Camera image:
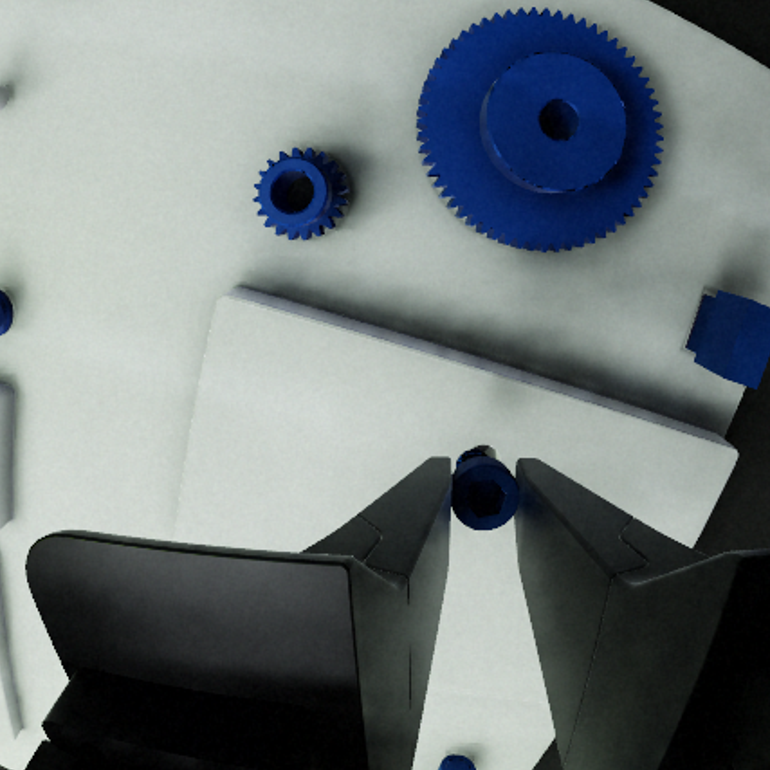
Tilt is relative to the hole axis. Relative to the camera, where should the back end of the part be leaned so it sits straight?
Away from the camera
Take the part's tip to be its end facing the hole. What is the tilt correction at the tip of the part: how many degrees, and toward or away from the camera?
13° toward the camera
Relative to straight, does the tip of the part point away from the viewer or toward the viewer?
away
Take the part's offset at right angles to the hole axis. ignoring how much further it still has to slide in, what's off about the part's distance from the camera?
it's too close
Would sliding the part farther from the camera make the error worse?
No
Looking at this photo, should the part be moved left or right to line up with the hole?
It should be moved right.
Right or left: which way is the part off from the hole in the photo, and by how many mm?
Left, 2.5 mm
